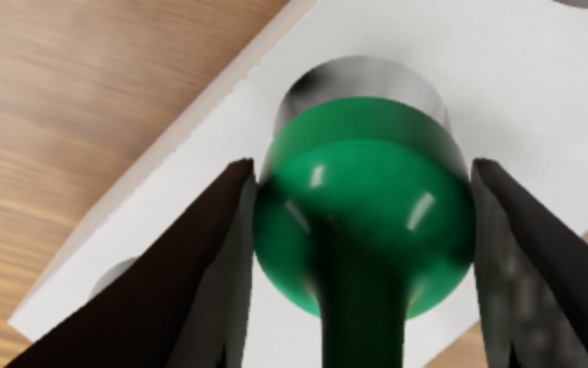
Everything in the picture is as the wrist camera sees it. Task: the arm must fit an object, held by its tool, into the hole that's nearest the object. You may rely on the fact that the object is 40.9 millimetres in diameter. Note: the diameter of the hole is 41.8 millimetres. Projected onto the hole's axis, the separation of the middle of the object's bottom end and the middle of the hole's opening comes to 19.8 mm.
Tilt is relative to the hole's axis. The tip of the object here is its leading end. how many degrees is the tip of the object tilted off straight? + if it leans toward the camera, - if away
+6°

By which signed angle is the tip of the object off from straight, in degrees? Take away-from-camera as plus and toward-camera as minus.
-6°

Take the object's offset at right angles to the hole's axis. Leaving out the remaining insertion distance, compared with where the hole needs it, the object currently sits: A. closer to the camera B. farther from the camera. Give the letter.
A

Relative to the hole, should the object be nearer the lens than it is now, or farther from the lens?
Farther

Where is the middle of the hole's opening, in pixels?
[362, 139]

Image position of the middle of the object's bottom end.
[364, 186]

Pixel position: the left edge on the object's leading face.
[260, 183]

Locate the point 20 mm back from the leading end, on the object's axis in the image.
[363, 273]

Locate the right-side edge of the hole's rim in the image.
[452, 142]

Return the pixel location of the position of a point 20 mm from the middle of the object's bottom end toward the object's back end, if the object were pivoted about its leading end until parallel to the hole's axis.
[362, 262]
